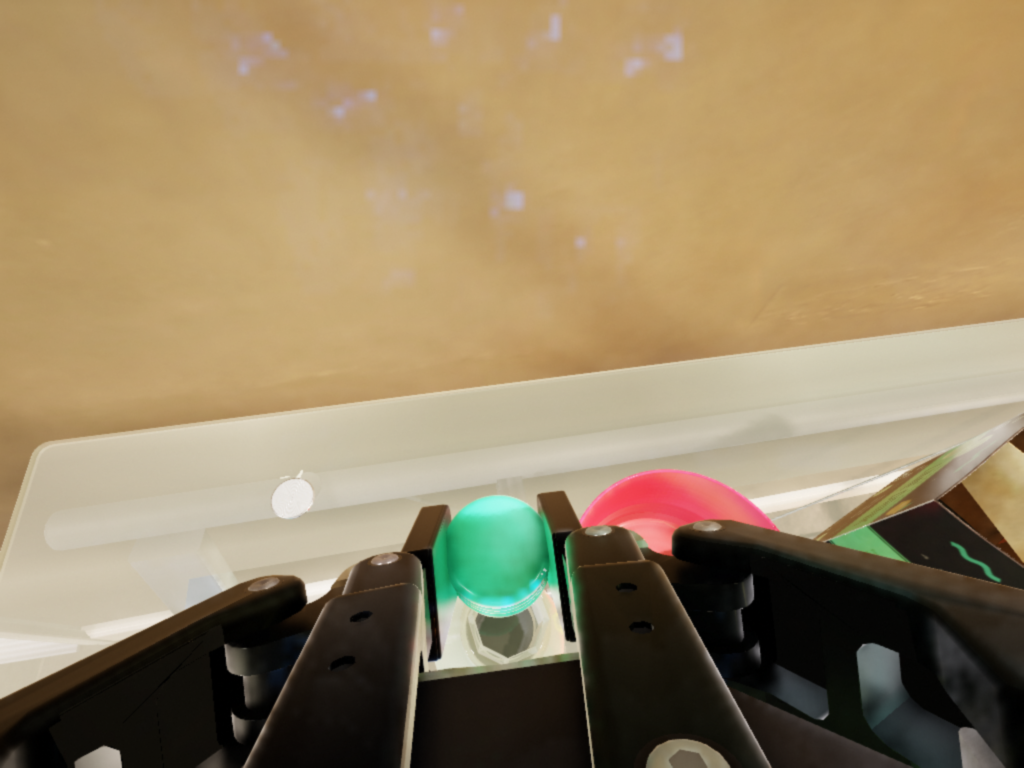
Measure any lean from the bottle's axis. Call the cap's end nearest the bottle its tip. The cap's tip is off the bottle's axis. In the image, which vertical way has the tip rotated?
Down

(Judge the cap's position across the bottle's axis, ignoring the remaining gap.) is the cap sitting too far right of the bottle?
no

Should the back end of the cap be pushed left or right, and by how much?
Right, 5°

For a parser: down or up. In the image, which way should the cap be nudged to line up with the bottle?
down

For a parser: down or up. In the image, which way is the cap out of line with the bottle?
up
